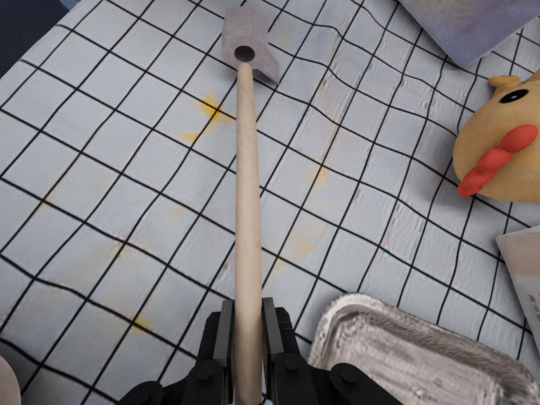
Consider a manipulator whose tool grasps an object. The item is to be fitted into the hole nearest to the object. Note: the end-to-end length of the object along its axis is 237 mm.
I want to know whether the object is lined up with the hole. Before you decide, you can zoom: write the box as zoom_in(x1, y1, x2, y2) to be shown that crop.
zoom_in(200, 10, 310, 120)
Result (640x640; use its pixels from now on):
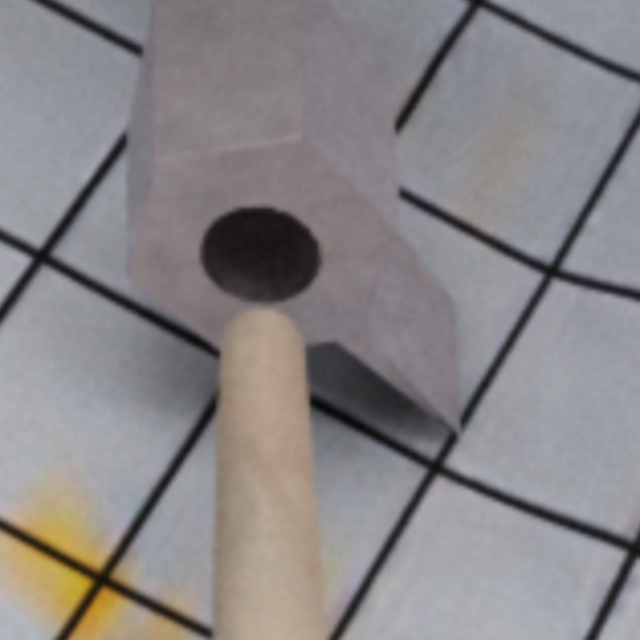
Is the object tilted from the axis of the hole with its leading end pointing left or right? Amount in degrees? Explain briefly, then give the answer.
Leading end at (262, 343)
30 mm back along its center line: (264, 489)
If it were straight, that would be at (265, 529)
The difference has a component of 0.4 px left
At about 7.45 px/mm, that's 0.4 / 7.45 = 0.1 mm
Its rear end leans asin(0.1 / 30) = 0° that way
=> 0°
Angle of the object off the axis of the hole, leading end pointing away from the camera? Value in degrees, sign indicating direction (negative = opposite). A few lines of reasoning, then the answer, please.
Leading end at (262, 343)
30 mm back along its center line: (264, 489)
If it were straight, that would be at (265, 529)
The difference has a component of 34.0 px towards the camera
At about 4.81 px/mm, that's 34.0 / 4.81 = 7.1 mm
Its rear end leans asin(7.1 / 30) = 14° that way, so its leading end points away from the camera
=> 14
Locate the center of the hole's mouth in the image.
(260, 258)
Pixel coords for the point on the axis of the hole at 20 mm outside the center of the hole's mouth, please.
(262, 375)
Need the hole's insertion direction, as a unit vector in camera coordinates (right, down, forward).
[-0.03, -0.98, 0.22]
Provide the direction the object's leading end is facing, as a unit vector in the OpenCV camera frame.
[-0.05, -0.90, 0.44]
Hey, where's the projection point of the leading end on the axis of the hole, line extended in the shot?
(262, 353)
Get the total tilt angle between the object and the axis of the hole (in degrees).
14°
